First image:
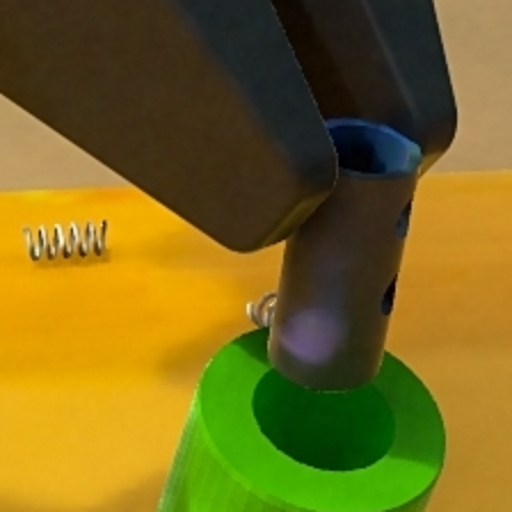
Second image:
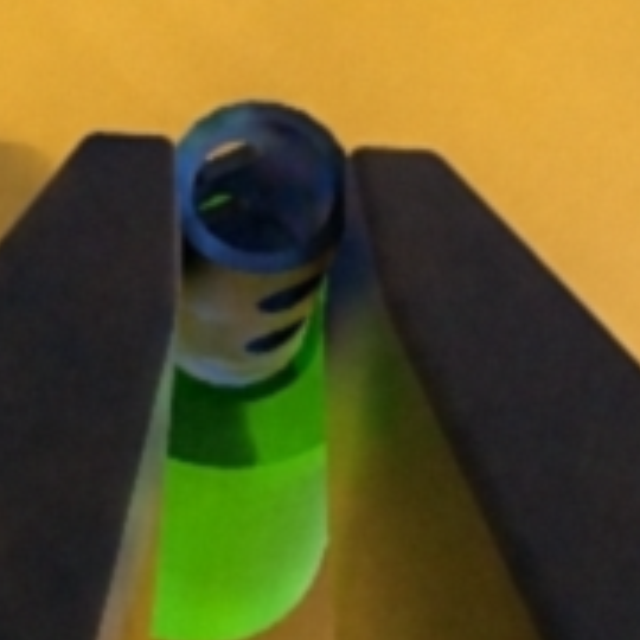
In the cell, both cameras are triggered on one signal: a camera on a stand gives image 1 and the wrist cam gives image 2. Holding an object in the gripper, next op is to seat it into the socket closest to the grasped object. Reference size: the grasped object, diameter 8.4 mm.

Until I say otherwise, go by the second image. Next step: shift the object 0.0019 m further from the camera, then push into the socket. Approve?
Not yet. Tilt the object's tail end 9° further from the camera, pivoting on its leading end. Then make that move, and guide it straight in.
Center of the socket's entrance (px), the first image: (324, 413)
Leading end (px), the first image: (323, 359)
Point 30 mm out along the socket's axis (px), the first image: (444, 91)
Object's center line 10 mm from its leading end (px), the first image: (345, 244)
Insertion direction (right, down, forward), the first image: [-0.31, 0.85, 0.44]
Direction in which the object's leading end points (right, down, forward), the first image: [-0.18, 0.92, 0.36]
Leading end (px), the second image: (229, 313)
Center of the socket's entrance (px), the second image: (227, 315)
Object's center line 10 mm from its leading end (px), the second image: (245, 248)
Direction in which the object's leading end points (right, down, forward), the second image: [-0.09, 0.36, 0.93]
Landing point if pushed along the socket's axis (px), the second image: (224, 344)
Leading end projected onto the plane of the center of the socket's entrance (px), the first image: (310, 396)

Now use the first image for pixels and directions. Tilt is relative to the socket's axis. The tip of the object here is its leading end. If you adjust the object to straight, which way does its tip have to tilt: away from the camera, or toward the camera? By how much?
Away from the camera, 5 degrees

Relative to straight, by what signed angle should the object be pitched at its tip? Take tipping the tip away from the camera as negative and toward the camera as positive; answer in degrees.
-5°

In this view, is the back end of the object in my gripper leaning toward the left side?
Yes
